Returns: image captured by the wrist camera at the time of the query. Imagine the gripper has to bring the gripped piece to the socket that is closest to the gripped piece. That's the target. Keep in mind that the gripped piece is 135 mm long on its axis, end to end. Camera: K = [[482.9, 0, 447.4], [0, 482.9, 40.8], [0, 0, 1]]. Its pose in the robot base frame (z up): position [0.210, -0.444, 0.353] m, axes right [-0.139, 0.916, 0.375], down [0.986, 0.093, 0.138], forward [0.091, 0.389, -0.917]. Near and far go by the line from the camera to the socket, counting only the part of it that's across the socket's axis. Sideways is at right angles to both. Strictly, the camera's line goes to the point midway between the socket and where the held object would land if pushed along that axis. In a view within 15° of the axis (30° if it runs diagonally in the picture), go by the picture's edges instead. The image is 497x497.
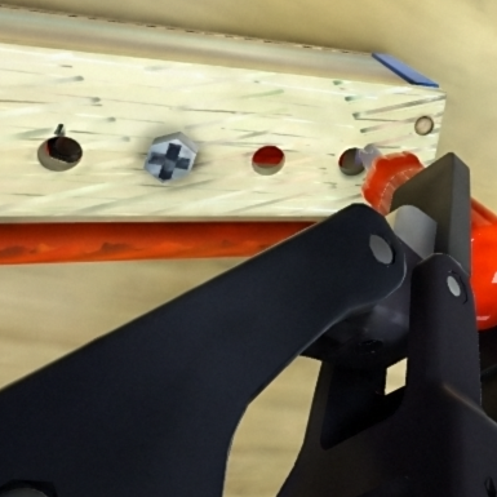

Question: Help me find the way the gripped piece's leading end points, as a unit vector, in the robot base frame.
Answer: [0.13, 0.02, -0.99]
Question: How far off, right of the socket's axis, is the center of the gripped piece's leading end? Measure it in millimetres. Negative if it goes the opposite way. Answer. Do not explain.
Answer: 7.0
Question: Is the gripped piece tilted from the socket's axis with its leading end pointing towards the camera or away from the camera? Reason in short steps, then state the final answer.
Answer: Leading end at [364, 151]
50 mm back along its center line: [391, 179]
If it were straight, that would be at [392, 196]
The difference has a component of 14.2 px towards the camera
At about 2.34 px/mm, that's 14.2 / 2.34 = 6.1 mm
Its tail end leans asin(6.1 / 50) = 7° that way, so its leading end points away from the camera
=> Away
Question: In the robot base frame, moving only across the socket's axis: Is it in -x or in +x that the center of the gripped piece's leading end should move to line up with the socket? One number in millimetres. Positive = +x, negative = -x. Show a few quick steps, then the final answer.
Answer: Move right ≈ -7.0 mm, along [-0.57, 0.82, 0.00]
Move away from the camera ≈ 8.2 mm, along [0.82, 0.57, 0.00]
x: -7.0 × -0.57 + 8.2 × 0.82 = 10.7 mm
=> 10.7
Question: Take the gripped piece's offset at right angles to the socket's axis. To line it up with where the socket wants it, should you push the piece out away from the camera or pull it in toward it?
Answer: Push out
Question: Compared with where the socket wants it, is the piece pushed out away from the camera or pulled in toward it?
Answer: Pulled in
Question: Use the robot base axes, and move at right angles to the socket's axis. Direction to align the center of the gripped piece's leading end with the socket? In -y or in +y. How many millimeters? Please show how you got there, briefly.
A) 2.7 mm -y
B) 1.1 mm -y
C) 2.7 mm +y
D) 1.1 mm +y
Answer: Move right ≈ -7.0 mm, along [-0.57, 0.82, 0.00]
Move away from the camera ≈ 8.2 mm, along [0.82, 0.57, 0.00]
y: -7.0 × 0.82 + 8.2 × 0.57 = -1.1 mm
=> B
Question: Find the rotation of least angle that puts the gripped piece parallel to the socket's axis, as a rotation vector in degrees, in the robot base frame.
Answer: [-1, 7, 0]
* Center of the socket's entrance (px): [353, 161]
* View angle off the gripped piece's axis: 17°
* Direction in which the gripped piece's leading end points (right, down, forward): [-0.37, -0.01, 0.93]
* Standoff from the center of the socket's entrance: 14.4 mm
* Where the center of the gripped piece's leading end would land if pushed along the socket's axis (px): [358, 141]
